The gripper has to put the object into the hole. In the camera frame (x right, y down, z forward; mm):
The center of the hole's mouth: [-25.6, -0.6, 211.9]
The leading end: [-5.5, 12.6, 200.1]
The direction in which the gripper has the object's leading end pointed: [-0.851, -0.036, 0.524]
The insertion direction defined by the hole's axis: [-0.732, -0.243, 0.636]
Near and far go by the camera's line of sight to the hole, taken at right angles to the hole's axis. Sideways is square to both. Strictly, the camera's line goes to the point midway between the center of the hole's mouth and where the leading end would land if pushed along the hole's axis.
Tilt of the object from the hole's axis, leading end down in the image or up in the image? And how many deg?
Down, 14°

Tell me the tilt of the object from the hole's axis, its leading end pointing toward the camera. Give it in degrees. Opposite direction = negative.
6

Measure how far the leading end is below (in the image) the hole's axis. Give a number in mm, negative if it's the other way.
5.7

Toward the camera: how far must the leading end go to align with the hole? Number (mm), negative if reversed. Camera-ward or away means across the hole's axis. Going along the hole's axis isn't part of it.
6.1
